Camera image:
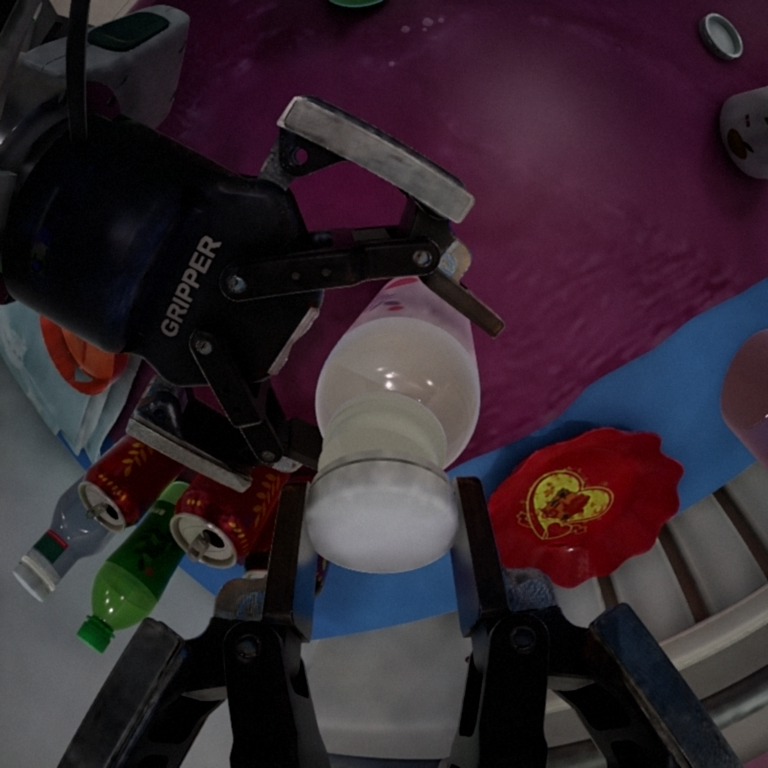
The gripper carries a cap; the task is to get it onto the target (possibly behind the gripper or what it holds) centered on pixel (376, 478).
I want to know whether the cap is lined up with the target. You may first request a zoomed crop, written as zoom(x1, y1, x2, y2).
zoom(250, 330, 510, 590)
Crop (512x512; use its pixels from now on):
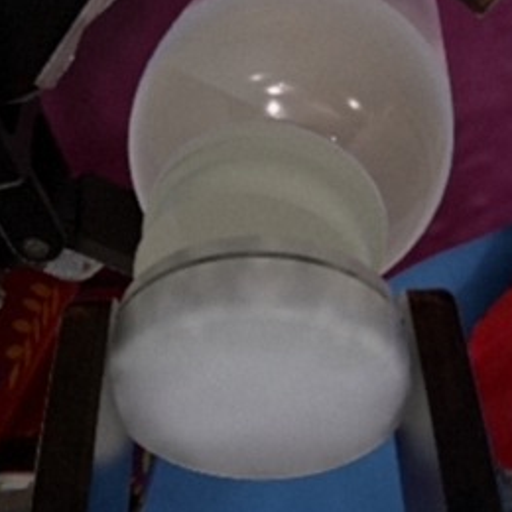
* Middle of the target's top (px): (248, 292)
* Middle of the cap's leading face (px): (259, 339)
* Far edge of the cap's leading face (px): (237, 417)
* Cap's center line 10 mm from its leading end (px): (258, 399)
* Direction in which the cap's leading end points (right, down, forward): [0.01, -0.54, 0.84]
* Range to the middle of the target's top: 11.0 cm
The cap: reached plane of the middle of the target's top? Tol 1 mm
No
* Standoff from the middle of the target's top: 9.8 mm
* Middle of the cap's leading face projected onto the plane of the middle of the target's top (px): (269, 294)
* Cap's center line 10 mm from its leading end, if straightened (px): (247, 392)
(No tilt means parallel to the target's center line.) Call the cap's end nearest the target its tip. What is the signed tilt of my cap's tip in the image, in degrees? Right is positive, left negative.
-9°
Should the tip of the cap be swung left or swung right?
It should be swung right.
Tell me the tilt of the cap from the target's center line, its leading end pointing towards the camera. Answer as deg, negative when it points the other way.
6
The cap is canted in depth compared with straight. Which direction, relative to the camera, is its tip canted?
Toward the camera
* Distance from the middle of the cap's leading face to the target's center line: 3.0 mm
